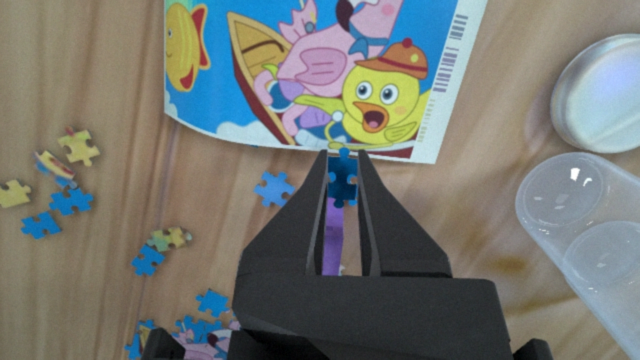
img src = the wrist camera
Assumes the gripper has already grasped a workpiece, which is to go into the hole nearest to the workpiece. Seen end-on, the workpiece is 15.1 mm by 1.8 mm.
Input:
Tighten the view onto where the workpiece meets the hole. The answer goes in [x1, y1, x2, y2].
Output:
[260, 140, 380, 260]
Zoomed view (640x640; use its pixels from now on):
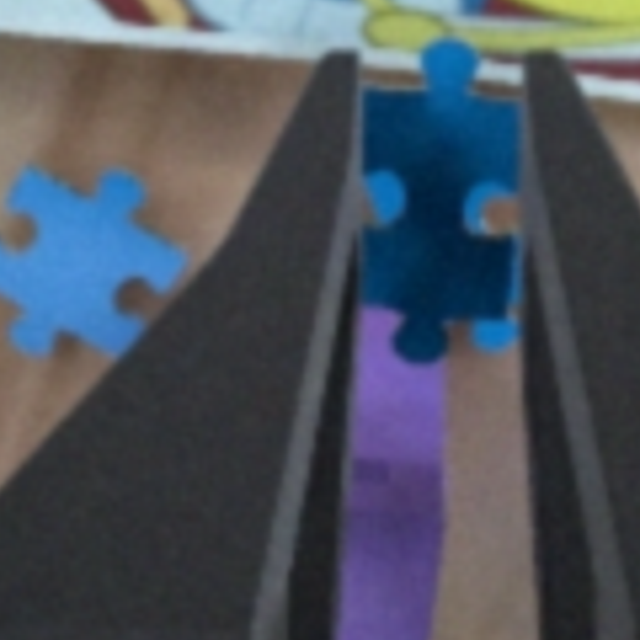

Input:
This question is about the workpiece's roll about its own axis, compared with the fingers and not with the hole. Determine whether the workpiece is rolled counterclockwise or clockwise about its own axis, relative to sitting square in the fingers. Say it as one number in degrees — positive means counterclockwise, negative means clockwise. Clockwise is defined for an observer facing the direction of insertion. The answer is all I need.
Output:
-1

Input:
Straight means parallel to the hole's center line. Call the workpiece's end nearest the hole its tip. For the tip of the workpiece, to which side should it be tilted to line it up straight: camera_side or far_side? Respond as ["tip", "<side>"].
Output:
["tip", "far_side"]

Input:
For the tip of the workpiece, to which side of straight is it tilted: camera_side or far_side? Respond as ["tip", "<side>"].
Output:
["tip", "camera_side"]

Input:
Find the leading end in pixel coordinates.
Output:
x=417, y=361

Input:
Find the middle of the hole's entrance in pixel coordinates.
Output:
x=298, y=463

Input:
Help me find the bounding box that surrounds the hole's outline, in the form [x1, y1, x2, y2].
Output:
[204, 442, 390, 484]

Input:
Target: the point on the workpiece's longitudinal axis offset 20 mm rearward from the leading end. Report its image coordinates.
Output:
x=440, y=148

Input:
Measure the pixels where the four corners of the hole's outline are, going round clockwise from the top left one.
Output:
x=208, y=442, x=390, y=462, x=390, y=484, x=204, y=464

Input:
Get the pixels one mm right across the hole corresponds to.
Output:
10.7

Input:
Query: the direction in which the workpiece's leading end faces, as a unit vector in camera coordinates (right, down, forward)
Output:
[-0.09, 0.96, 0.27]

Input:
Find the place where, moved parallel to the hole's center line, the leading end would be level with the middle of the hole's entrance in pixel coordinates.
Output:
x=403, y=475

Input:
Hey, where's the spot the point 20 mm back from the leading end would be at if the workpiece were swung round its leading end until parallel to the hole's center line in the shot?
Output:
x=443, y=159
